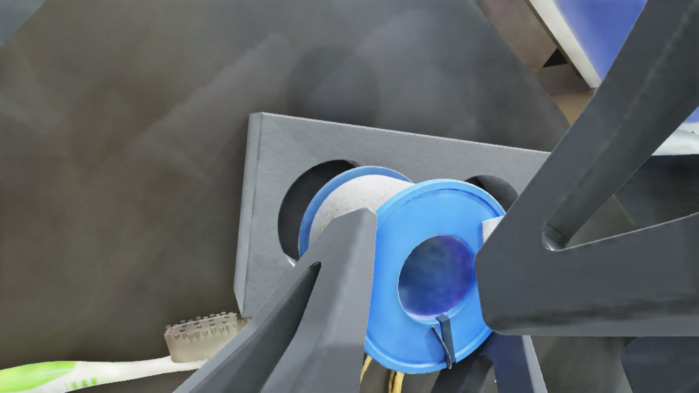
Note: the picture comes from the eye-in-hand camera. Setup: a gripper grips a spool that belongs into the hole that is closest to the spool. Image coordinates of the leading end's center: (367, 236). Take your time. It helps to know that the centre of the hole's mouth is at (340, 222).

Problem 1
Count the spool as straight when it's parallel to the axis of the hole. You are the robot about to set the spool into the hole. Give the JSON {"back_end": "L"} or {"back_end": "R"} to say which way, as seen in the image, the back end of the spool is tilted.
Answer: {"back_end": "R"}
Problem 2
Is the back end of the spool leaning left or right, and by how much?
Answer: Right, 2°
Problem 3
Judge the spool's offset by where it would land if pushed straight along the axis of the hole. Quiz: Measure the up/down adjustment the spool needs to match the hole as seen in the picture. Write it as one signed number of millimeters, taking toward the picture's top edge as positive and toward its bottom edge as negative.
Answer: -4 mm
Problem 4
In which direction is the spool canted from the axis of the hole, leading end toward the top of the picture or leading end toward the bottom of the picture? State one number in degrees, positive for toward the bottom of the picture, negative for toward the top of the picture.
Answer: -1
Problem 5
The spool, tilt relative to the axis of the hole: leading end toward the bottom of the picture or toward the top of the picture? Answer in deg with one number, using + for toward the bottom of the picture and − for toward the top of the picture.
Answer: -1
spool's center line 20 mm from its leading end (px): (396, 254)
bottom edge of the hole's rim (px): (340, 282)
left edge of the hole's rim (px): (277, 227)
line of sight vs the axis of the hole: 23 deg
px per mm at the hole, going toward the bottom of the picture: 2.3
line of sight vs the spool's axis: 30 deg
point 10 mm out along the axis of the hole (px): (348, 227)
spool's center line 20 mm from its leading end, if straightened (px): (394, 253)
